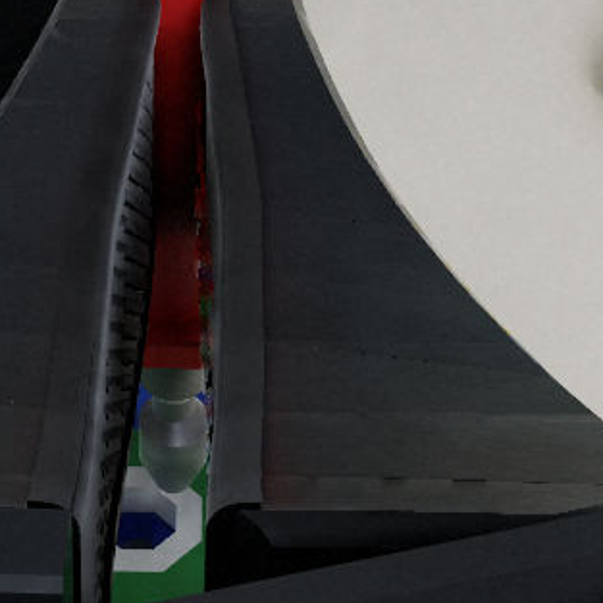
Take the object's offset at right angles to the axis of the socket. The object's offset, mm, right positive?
3.0 mm

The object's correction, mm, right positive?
-3.0 mm

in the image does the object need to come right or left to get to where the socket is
left

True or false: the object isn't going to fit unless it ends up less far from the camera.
True

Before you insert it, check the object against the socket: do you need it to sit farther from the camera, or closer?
Closer
